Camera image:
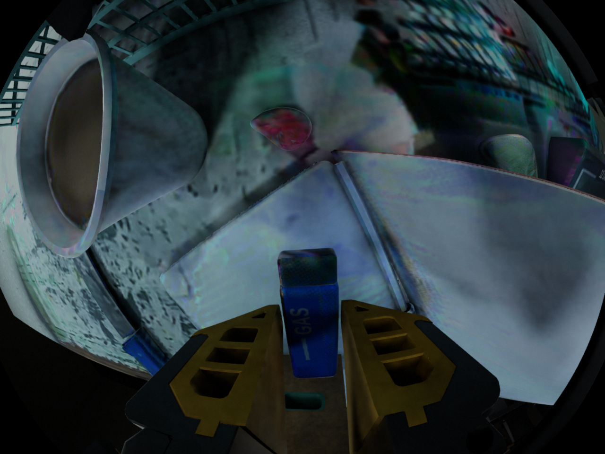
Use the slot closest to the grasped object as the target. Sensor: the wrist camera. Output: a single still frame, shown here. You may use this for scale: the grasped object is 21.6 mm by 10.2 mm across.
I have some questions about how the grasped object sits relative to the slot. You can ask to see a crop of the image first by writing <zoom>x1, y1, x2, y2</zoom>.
<zoom>130, 184, 400, 454</zoom>
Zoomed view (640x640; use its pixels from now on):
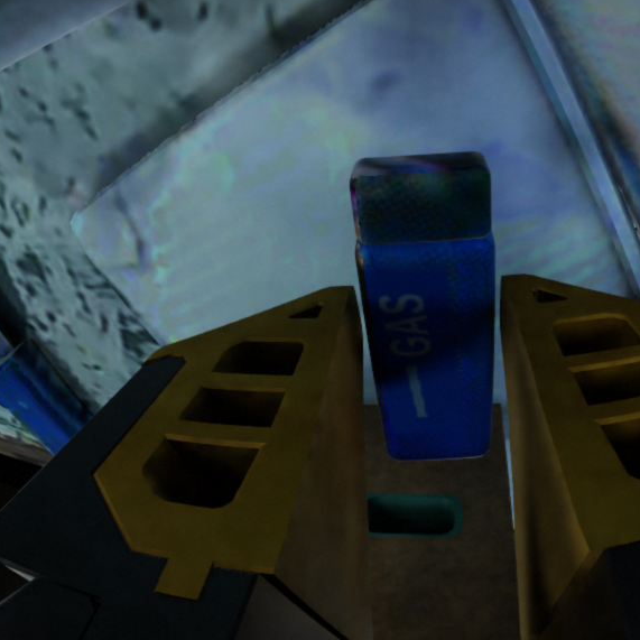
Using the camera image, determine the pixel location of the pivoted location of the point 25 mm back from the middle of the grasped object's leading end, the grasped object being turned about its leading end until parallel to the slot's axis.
(436, 368)
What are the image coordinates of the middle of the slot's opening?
(408, 515)
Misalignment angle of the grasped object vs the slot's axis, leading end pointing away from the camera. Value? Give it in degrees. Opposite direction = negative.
0
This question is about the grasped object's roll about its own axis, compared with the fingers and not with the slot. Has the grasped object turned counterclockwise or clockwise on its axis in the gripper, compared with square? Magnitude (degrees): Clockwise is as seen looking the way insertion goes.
0°
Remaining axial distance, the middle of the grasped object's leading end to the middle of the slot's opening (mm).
27.7 mm
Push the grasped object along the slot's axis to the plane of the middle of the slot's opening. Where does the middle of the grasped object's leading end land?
(440, 507)
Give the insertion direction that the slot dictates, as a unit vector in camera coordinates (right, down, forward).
[0.05, 0.95, 0.30]
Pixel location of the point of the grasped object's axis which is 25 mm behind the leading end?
(433, 368)
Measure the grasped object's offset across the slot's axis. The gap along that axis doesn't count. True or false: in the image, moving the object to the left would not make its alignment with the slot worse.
True
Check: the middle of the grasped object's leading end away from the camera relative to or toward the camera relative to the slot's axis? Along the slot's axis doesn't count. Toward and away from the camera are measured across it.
Away
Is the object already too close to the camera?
No
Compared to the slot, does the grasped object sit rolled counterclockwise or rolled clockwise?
Counterclockwise
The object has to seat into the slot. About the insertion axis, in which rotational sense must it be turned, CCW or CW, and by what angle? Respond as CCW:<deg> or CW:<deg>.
CW:2
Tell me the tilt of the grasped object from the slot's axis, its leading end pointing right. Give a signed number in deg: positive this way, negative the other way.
1
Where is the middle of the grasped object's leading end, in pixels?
(438, 446)
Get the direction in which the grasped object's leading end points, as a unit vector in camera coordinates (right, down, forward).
[0.07, 0.95, 0.29]
